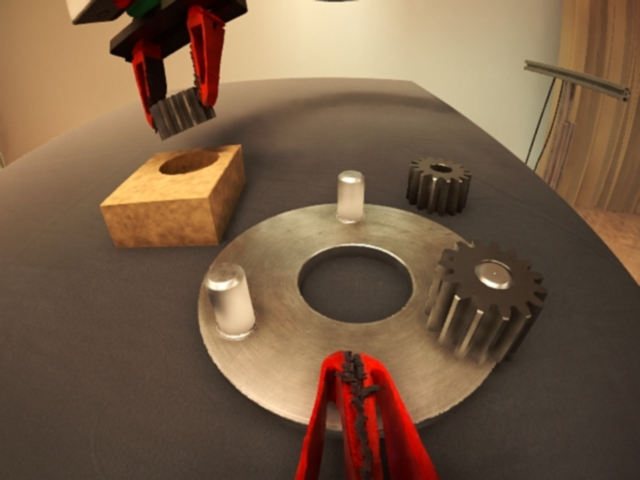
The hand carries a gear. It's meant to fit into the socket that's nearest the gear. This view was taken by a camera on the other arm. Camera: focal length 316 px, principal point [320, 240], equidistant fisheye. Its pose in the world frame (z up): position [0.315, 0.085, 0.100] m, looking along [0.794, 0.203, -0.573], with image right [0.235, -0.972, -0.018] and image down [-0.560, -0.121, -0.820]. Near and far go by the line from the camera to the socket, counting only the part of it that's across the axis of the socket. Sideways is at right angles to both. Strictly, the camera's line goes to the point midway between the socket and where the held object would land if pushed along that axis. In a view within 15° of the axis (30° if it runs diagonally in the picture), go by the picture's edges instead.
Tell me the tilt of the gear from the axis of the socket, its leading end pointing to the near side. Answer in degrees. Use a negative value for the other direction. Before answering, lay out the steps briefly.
If it were straight, the gear would be seen about 78° from end-on
It's seen about 90° from end-on
Its top leans 90 - 78 = 12° to the far side, so its leading end points to the near side
Final answer: 12
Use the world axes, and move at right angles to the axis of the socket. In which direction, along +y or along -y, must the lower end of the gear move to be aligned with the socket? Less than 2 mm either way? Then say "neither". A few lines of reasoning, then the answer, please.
Move right ≈ -4.3 mm, along [0.62, -0.79, 0.00]
Move to the far side ≈ -14.9 mm, along [0.79, 0.62, 0.00]
y: -4.3 × -0.79 + -14.9 × 0.62 = -5.8 mm
Final answer: -y
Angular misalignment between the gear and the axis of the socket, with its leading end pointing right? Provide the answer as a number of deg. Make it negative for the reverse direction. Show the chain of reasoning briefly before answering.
Leading end at [189, 128]
20 mm back along its center line: [179, 103]
If it were straight, that would be at [184, 101]
The difference has a component of 5.9 px left
At about 1.42 px/mm, that's 5.9 / 1.42 = 4.2 mm
Its top leans asin(4.2 / 20) = 12° that way, so its leading end points right
Final answer: 12
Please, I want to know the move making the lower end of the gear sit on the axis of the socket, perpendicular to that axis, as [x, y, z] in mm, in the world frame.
[-14.4, -5.8, 0.0]
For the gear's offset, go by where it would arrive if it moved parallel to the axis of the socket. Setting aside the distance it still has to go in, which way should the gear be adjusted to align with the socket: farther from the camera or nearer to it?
Nearer
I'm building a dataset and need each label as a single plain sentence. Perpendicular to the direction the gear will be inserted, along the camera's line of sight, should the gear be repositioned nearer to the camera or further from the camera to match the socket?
It should be repositioned nearer to the camera.
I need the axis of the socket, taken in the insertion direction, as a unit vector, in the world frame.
[0.00, 0.00, -1.00]
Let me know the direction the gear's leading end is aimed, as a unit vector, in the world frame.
[-0.03, -0.29, -0.96]
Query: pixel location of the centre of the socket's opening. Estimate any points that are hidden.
[189, 162]
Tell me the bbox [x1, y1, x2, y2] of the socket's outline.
[159, 151, 219, 175]
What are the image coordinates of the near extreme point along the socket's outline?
[190, 172]
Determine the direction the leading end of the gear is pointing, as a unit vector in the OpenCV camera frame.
[0.29, 0.84, 0.46]
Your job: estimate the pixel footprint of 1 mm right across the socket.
1.4
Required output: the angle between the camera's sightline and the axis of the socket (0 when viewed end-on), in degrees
72
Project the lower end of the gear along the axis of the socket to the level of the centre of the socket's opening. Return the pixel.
[193, 154]
